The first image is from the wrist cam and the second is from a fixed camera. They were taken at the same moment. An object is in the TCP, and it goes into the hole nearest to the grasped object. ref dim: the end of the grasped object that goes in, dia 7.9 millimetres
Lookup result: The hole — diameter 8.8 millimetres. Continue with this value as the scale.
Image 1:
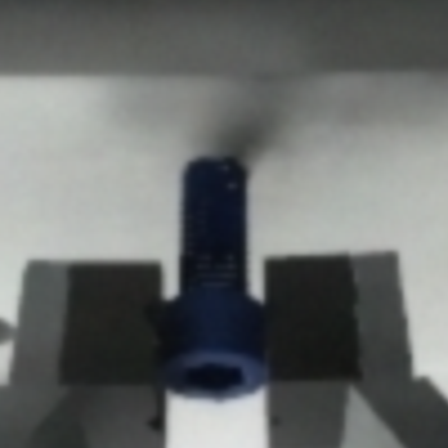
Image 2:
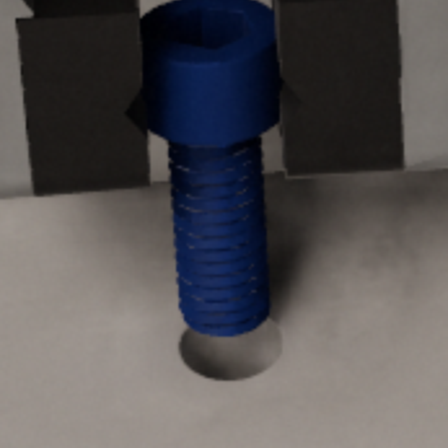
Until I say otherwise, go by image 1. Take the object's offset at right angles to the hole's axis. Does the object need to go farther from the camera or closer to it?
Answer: Farther from the camera, by 2 mm.

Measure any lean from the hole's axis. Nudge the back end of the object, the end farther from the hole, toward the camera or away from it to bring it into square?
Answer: Away from it

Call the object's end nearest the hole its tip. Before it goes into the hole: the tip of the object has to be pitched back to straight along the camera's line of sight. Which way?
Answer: Toward the lens
